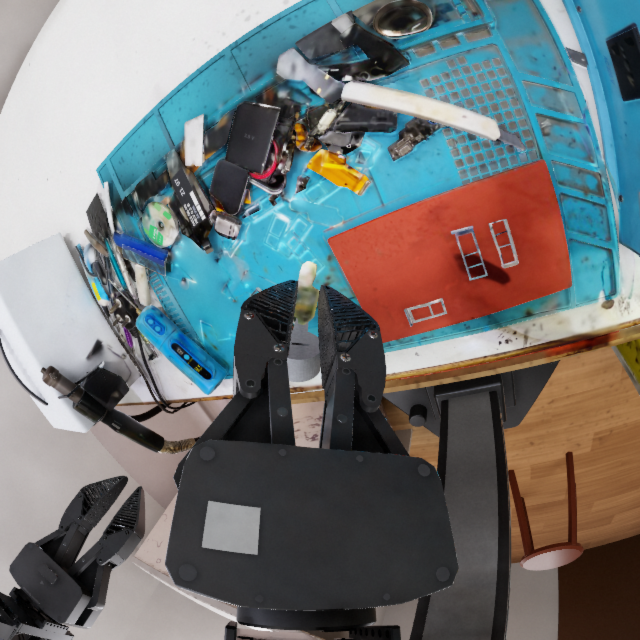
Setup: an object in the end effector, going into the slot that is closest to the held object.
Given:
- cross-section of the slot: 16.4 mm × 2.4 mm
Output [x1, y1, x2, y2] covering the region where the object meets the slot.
[250, 220, 410, 380]
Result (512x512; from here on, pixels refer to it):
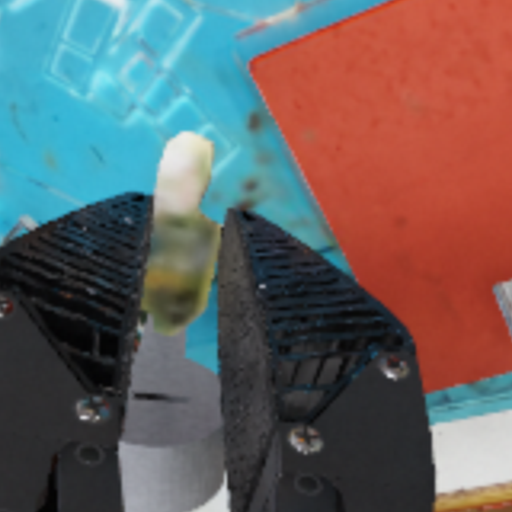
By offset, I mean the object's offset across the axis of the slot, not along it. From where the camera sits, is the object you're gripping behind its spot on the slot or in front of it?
In front
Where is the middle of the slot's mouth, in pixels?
(153, 396)
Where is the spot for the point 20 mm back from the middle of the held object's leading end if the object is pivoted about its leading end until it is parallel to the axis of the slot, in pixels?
(173, 251)
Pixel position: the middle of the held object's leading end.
(167, 335)
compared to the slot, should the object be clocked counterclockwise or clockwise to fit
clockwise
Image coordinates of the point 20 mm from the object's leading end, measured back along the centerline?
(173, 249)
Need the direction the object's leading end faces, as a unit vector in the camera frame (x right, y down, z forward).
[-0.09, 0.86, 0.50]
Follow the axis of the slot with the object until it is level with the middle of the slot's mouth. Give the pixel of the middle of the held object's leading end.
(163, 406)
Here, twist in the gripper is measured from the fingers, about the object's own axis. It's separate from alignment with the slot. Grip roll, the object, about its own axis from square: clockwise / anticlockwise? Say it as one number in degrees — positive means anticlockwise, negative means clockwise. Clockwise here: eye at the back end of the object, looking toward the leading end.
1
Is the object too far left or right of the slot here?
right
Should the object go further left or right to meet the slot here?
left
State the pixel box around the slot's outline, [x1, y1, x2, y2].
[116, 391, 190, 403]
